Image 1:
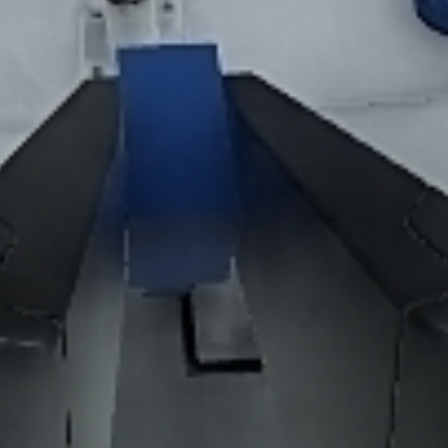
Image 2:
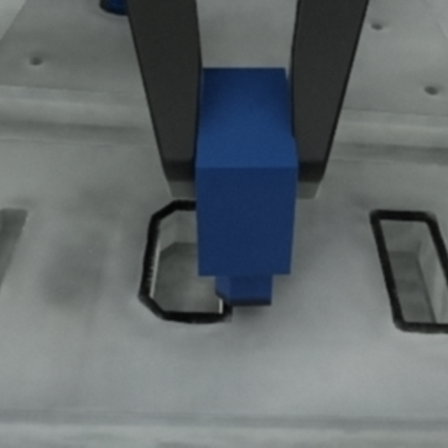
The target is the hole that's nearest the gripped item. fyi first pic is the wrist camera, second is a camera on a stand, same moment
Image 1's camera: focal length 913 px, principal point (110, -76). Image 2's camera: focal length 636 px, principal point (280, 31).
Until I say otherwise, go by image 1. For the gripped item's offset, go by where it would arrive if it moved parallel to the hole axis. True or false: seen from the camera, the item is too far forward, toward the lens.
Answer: False

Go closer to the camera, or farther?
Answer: Closer.

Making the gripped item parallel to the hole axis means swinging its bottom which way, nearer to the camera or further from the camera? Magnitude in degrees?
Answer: nearer, 1°

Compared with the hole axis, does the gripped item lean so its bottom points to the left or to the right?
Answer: left

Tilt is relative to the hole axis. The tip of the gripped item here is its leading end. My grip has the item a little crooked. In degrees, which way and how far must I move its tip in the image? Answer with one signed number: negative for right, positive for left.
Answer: -5°
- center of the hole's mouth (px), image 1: (231, 278)
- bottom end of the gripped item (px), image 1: (167, 230)
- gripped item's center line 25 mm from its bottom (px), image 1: (174, 131)
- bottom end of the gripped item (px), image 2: (242, 257)
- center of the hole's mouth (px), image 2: (190, 255)
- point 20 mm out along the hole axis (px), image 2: (197, 158)
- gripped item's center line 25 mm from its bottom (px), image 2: (245, 122)
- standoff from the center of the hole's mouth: 5.4 mm
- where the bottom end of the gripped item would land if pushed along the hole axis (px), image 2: (239, 282)
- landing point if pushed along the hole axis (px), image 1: (169, 248)
